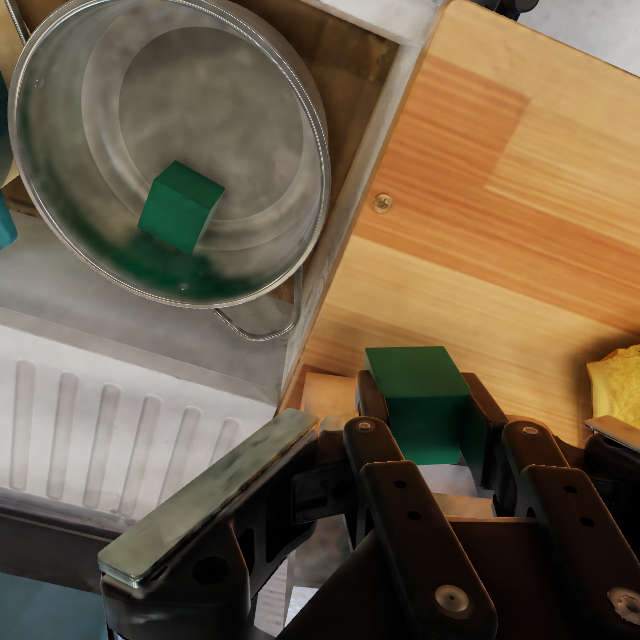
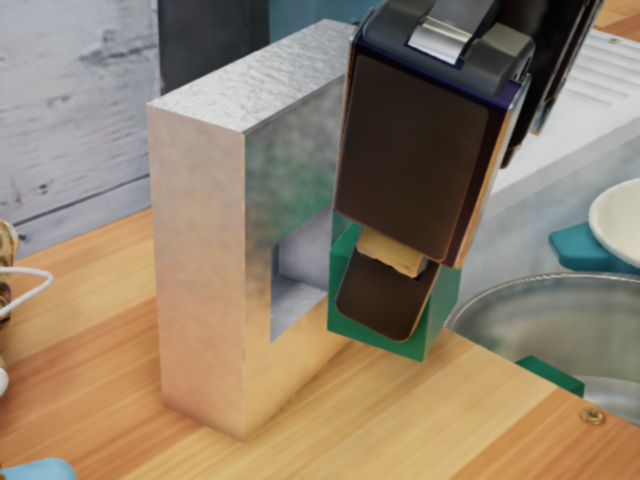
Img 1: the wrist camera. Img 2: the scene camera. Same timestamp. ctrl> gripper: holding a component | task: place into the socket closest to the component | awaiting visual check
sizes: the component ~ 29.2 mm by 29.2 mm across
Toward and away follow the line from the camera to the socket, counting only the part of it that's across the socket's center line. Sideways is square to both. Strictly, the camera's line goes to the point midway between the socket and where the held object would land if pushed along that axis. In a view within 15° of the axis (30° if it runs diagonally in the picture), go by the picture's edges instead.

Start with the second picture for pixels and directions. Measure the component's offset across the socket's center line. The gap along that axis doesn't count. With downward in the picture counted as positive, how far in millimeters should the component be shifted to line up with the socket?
+6.7 mm
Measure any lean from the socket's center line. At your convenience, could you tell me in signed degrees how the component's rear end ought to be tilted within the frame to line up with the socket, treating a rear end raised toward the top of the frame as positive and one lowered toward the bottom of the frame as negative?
-2°
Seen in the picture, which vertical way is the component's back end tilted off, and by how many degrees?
Up, 2°
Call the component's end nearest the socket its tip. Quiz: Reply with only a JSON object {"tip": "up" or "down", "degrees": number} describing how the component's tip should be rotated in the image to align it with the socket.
{"tip": "up", "degrees": 2}
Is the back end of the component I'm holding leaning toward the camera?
No.
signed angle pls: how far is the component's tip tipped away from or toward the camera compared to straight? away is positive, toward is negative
-6°
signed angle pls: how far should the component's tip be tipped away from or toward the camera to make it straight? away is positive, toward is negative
+6°
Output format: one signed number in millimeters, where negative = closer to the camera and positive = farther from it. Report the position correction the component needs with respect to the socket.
-17.6
